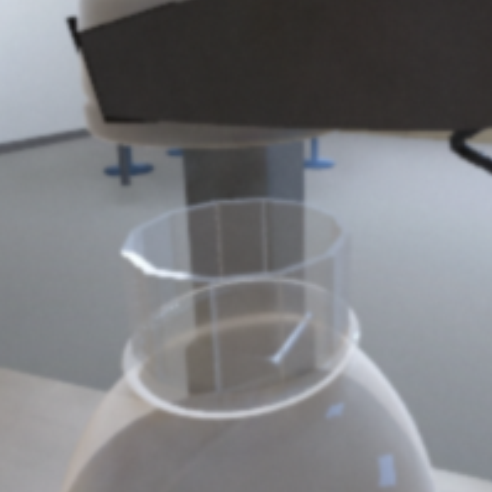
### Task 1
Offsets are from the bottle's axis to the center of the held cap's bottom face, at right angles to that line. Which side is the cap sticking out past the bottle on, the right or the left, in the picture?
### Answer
left

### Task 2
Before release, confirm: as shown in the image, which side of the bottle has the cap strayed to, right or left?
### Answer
Left

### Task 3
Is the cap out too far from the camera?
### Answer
Yes

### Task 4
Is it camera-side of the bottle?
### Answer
No.

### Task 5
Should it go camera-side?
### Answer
Yes.
